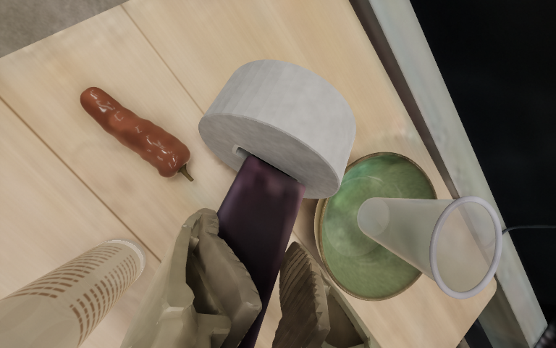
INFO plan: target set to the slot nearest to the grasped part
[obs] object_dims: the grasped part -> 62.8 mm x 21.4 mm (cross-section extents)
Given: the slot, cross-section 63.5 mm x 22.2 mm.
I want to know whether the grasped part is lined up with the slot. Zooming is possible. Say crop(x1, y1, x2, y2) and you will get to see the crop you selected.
crop(220, 120, 390, 290)
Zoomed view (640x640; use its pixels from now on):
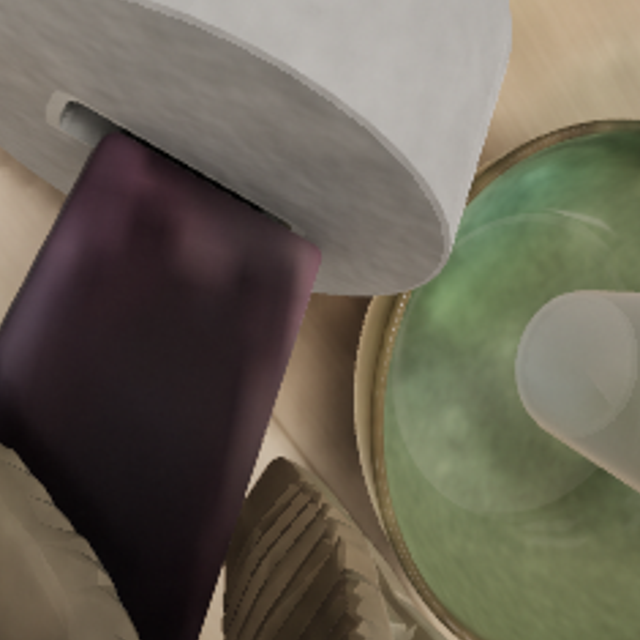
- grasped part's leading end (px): [209, 199]
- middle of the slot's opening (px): [174, 176]
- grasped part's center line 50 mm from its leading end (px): [129, 387]
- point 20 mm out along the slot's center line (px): [140, 245]
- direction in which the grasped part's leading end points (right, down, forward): [0.35, -0.84, 0.42]
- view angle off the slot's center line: 69.6 deg
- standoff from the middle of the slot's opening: 1.7 mm
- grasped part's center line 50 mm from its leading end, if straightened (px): [124, 387]
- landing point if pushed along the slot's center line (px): [211, 193]
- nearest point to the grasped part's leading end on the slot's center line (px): [171, 181]
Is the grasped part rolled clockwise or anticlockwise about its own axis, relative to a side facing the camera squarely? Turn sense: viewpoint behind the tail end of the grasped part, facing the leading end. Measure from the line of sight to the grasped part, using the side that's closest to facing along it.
clockwise
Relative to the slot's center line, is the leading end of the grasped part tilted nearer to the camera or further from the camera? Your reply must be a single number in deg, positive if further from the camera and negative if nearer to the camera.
4.9
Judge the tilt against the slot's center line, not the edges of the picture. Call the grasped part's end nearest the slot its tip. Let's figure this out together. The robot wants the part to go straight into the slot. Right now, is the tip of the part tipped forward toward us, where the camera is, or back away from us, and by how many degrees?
Back away from us, 4.9 degrees.
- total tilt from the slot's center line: 5.1 deg
